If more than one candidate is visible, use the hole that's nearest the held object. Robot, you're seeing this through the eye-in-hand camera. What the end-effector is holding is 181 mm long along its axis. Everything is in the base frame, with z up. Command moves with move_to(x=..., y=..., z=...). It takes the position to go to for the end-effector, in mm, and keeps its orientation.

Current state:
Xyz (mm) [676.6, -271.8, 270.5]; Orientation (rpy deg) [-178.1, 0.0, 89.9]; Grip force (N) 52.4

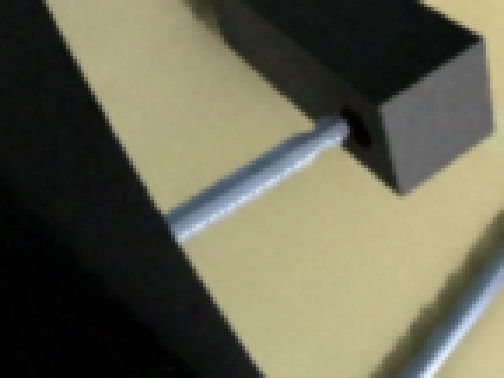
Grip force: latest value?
52.4 N
